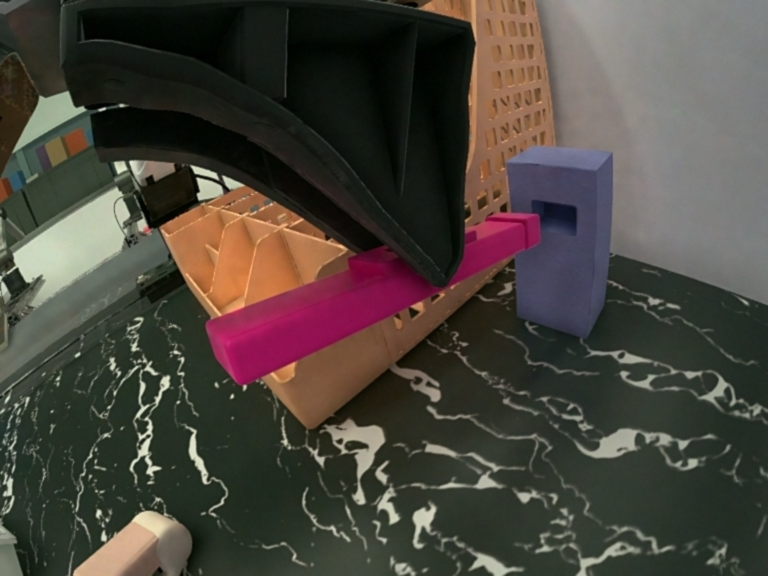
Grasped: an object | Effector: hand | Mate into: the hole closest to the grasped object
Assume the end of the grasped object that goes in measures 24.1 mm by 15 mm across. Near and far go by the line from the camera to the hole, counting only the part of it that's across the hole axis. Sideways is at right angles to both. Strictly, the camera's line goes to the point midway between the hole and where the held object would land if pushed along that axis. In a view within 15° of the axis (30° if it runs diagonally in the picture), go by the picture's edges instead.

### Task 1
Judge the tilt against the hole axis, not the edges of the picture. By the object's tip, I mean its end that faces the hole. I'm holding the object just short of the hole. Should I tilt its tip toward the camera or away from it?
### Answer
Toward the camera.
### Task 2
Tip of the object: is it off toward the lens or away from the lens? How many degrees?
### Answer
Away from the lens, 9°
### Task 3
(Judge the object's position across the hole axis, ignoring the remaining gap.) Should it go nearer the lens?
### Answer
Yes
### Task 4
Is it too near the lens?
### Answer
No
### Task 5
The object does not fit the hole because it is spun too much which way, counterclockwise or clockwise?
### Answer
counterclockwise
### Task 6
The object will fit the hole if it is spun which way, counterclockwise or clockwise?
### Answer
clockwise
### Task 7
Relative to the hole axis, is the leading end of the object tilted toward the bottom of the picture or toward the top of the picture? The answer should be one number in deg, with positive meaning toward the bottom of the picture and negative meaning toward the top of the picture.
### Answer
10
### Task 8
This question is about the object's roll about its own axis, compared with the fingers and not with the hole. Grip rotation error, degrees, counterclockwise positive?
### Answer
-4°
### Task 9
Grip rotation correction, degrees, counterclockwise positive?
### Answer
+4°
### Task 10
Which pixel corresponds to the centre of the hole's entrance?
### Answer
[553, 217]
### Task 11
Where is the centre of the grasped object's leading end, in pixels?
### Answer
[520, 227]
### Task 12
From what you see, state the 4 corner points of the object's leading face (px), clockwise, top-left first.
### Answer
[499, 212], [540, 213], [541, 243], [501, 239]
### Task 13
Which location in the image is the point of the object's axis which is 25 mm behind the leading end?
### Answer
[495, 237]
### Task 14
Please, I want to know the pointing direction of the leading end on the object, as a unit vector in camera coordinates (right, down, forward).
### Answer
[0.74, -0.31, 0.59]
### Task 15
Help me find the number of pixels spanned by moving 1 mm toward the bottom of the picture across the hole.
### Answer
1.8
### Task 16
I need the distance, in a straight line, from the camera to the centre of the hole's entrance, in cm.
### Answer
20.9 cm
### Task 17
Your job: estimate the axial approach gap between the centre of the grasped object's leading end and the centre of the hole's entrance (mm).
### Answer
22
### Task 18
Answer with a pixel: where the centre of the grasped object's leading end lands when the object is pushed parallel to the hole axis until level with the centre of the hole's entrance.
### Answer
[536, 211]
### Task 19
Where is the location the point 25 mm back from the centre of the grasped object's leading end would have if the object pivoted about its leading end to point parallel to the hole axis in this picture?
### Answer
[497, 248]
